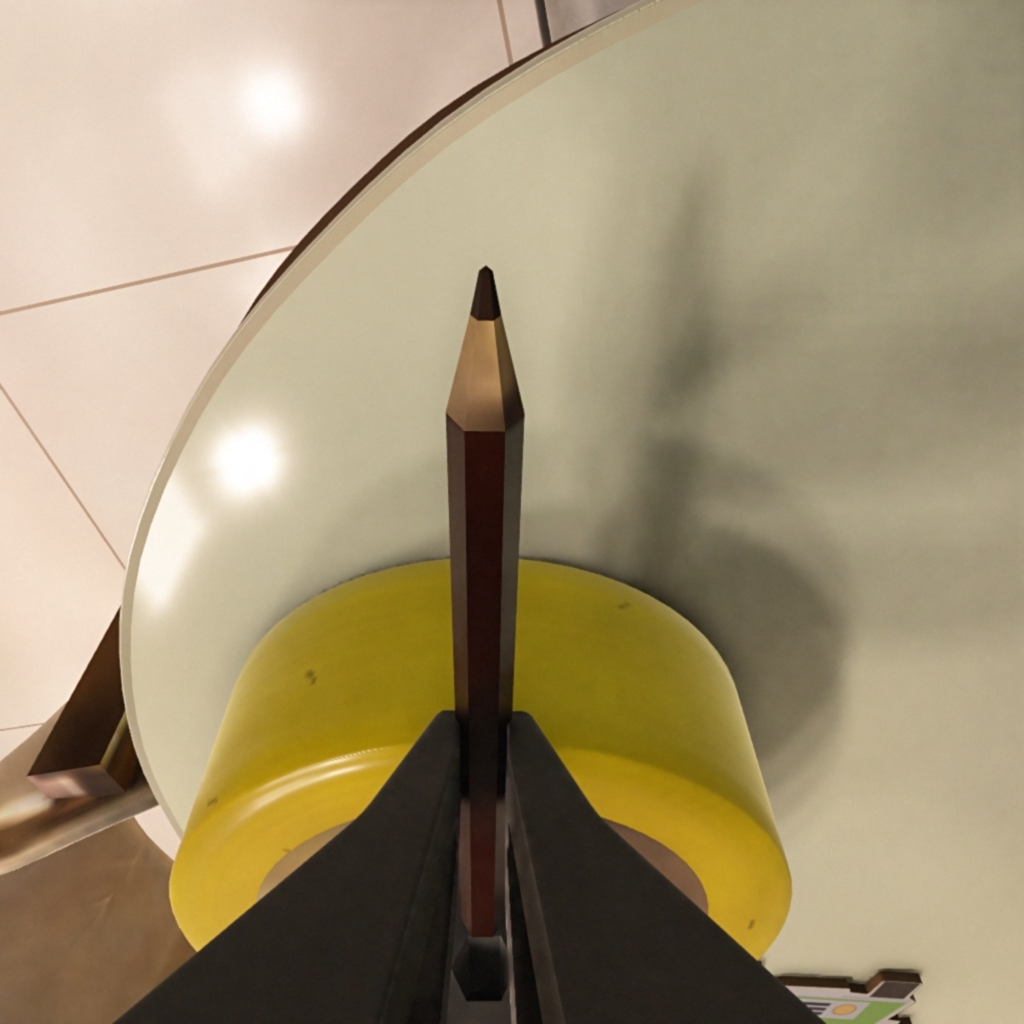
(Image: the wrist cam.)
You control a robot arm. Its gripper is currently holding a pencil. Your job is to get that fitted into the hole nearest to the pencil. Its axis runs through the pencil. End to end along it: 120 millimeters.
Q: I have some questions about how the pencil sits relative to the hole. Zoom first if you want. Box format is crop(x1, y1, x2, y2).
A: crop(320, 734, 610, 1024)
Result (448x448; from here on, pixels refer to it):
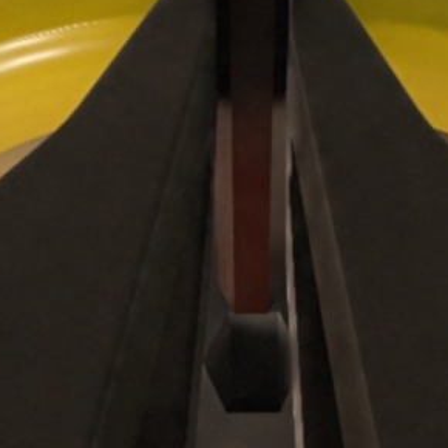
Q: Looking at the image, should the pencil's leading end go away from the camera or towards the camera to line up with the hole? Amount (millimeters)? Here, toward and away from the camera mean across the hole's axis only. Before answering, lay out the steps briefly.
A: Leading end at [251, 284], hole at [253, 360]
Gap along the axis ≈ 7.9 mm
Pushed straight in, it lands at [252, 316]
Its miss has a component of 44.3 px away from the camera
Scale that way ≈ 8.91 px/mm
Offset = 44.3 / 8.91 = 5.0 mm
So: 5.0 mm towards
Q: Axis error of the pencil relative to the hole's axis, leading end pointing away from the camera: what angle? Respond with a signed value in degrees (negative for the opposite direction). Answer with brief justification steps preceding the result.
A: If it were straight, the pencil would be seen about 25° from end-on
It's seen about 24° from end-on
Its back end leans 25 - 24 = 1° towards the camera, so its leading end points away from the camera
So: 1
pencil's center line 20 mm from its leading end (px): [251, 197]
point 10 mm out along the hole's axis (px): [252, 321]
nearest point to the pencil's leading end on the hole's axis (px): [252, 329]
